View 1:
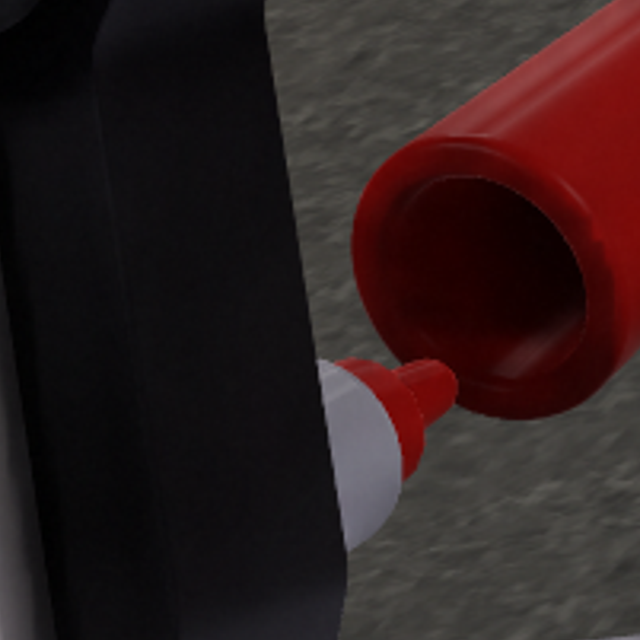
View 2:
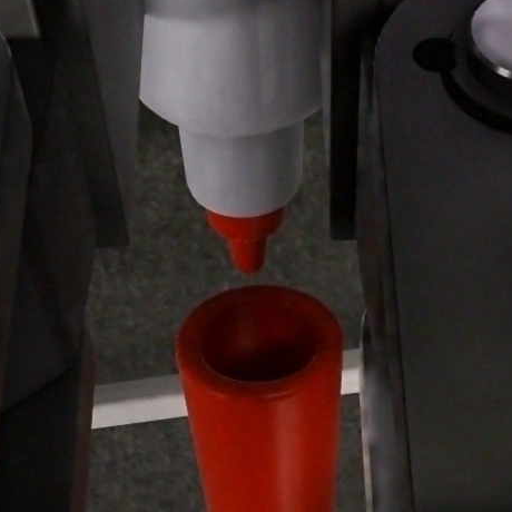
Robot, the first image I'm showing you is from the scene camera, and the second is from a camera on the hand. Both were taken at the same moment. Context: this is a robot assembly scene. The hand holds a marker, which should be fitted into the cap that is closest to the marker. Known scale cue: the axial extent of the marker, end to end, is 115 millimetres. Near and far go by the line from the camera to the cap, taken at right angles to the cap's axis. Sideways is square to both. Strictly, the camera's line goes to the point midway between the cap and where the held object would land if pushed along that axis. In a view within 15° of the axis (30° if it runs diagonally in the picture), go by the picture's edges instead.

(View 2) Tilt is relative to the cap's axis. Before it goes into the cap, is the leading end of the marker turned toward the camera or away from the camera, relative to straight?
away
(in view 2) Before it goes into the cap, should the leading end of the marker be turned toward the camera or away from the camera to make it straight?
toward
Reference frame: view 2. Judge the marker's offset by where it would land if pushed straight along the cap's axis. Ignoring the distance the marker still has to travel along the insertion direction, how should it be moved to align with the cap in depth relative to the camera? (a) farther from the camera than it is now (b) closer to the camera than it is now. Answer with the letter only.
b
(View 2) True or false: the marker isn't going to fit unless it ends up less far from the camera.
True
